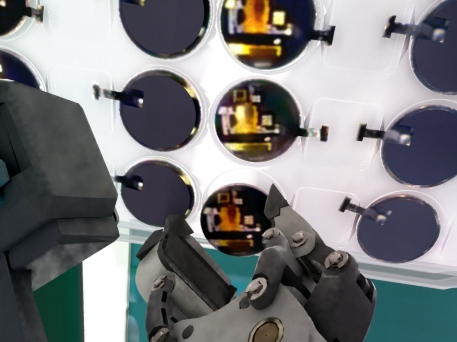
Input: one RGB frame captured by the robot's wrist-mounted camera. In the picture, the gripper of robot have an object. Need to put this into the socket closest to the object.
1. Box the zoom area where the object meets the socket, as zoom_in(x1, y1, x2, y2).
zoom_in(160, 120, 330, 290)
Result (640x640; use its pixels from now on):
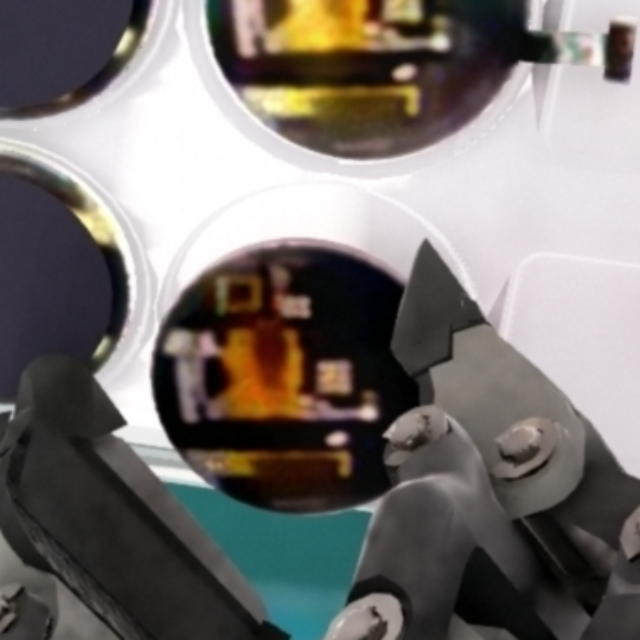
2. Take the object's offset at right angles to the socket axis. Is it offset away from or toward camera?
Away
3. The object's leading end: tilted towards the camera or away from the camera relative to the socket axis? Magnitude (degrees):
5.2° away
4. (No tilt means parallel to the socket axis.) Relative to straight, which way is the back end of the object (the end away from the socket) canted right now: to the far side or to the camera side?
Camera side
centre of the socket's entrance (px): (318, 329)
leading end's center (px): (300, 375)
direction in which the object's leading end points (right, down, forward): [0.09, -0.32, 0.94]
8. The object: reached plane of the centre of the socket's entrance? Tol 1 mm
no
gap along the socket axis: 6.3 mm
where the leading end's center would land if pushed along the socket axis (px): (304, 355)
